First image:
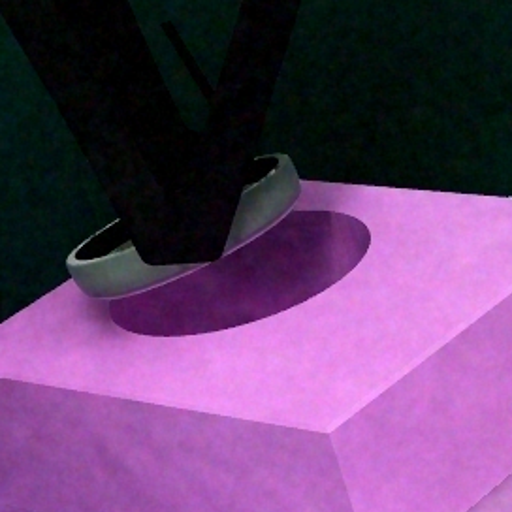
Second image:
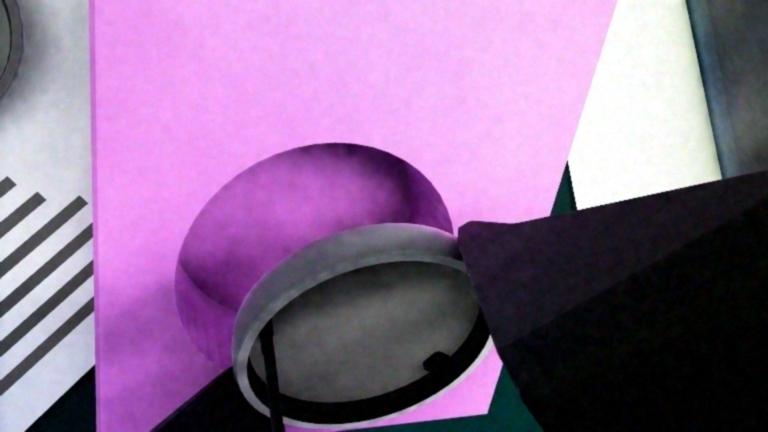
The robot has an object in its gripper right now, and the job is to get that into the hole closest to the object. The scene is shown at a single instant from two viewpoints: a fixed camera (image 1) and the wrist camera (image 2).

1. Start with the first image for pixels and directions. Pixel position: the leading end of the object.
(197, 248)
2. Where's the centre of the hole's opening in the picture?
(239, 270)
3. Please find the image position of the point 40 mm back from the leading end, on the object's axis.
(104, 64)
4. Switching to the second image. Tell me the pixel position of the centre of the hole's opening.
(324, 277)
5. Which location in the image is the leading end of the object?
(362, 312)
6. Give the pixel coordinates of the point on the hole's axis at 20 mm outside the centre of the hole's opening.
(353, 341)
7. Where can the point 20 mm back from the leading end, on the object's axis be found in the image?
(392, 406)
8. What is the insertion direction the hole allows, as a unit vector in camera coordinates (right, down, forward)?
[-0.32, -0.44, 0.84]
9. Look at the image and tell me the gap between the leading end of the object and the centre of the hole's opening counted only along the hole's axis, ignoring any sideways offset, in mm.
8 mm
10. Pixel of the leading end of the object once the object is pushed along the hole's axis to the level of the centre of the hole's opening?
(351, 290)
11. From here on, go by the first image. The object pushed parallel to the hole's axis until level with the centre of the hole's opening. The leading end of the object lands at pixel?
(208, 283)
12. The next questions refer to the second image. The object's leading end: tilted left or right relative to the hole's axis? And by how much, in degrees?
right, 7 degrees
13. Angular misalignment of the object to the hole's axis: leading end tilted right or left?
right
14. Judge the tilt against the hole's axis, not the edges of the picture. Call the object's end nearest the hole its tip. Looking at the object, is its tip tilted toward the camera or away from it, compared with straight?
toward
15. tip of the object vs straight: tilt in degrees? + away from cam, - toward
-12°
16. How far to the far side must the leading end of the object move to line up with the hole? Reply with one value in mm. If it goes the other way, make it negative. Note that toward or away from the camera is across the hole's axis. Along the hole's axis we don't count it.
-6
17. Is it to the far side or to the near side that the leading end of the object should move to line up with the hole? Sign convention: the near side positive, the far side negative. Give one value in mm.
6
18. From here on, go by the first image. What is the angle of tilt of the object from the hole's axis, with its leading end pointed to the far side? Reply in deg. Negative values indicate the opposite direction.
-11
